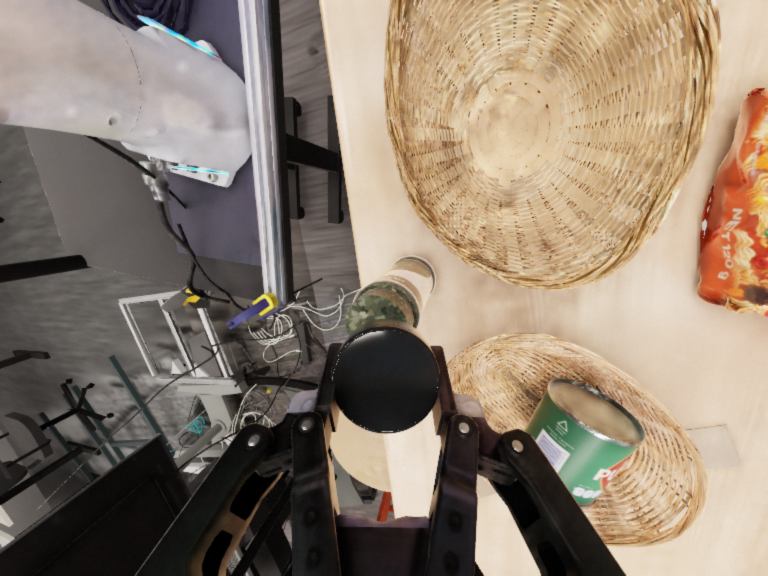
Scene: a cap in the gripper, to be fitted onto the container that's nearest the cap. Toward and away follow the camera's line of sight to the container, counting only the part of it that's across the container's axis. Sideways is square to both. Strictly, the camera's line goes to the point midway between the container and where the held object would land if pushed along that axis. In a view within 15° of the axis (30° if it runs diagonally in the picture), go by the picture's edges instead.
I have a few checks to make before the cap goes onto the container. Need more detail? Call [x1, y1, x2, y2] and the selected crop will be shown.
[320, 260, 510, 450]
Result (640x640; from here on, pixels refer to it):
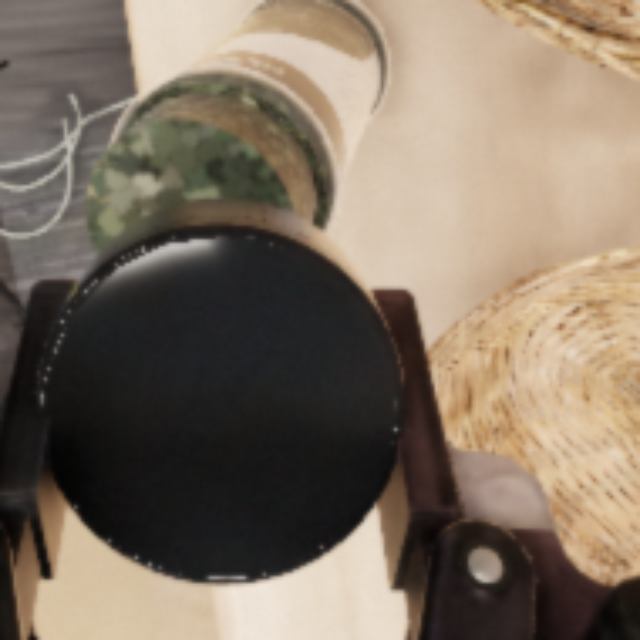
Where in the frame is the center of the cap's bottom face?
(222, 356)
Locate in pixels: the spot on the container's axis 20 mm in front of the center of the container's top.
(149, 277)
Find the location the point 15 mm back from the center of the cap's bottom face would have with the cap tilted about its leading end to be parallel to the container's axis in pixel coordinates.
(192, 416)
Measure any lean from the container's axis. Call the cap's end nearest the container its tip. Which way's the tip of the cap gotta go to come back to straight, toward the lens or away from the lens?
Toward
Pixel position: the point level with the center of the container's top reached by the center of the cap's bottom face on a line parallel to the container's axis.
(263, 274)
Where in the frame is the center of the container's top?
(187, 225)
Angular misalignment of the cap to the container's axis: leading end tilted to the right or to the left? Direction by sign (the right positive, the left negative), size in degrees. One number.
-7
